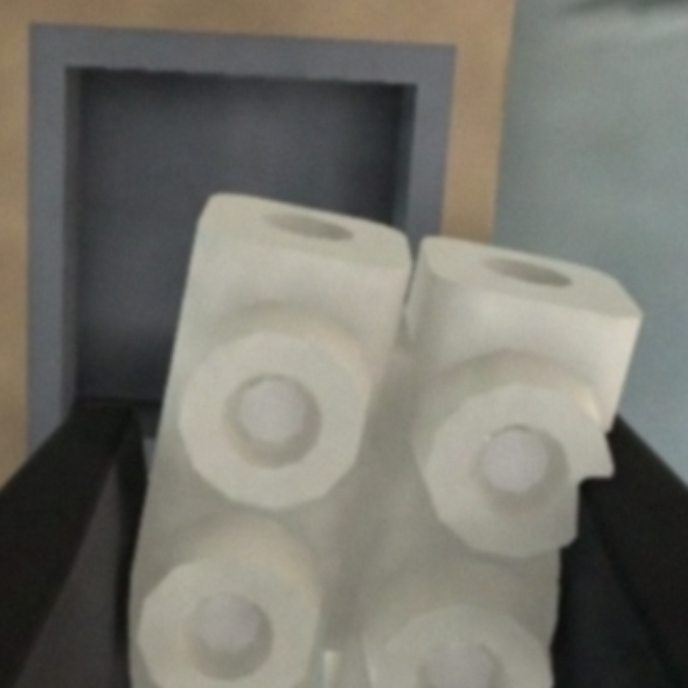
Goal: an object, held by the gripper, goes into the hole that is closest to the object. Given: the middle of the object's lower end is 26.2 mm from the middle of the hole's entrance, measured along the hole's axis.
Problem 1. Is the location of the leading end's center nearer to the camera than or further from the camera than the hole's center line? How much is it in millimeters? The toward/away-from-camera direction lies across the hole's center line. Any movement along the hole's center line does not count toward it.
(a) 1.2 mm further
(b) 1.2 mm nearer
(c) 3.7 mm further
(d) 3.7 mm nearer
c
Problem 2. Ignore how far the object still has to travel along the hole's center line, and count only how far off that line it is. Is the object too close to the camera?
No.
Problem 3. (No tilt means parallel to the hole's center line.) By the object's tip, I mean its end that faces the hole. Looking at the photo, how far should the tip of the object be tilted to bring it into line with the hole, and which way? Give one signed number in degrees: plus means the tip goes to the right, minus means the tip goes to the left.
-3°
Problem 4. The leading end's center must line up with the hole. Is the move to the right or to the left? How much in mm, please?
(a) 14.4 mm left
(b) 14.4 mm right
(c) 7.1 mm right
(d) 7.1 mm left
d
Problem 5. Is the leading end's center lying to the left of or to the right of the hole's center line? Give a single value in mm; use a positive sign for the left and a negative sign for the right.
-7.1
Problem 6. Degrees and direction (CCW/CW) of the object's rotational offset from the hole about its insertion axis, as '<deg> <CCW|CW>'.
8 CW
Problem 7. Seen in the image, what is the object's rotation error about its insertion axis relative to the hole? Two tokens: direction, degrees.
clockwise 8
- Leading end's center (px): (363, 440)
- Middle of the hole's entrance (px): (233, 265)
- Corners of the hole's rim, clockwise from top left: (65, 65), (417, 83), (388, 449), (60, 435)
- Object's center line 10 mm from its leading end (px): (367, 514)
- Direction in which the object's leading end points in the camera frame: [0.04, -0.25, 0.97]
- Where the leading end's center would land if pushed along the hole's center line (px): (335, 307)
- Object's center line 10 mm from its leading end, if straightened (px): (379, 518)
